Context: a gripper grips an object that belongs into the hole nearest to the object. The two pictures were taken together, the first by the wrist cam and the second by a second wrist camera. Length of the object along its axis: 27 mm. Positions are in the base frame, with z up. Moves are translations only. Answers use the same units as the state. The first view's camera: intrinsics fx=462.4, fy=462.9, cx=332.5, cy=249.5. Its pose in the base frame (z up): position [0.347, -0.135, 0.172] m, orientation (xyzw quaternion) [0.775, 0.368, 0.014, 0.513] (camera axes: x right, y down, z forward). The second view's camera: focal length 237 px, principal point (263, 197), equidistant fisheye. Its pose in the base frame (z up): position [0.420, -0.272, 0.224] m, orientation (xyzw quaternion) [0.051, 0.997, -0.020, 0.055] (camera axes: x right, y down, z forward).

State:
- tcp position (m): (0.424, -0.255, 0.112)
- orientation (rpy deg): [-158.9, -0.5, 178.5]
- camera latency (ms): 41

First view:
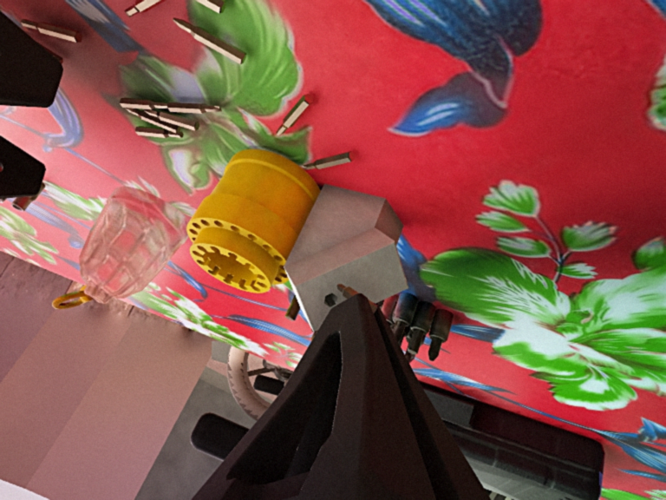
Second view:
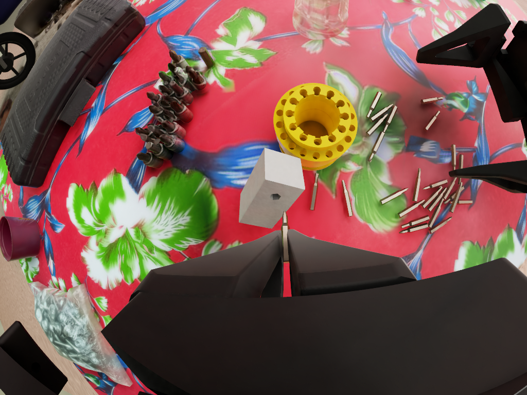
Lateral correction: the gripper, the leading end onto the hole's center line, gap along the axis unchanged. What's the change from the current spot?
(0.004, -0.004, 0.006)
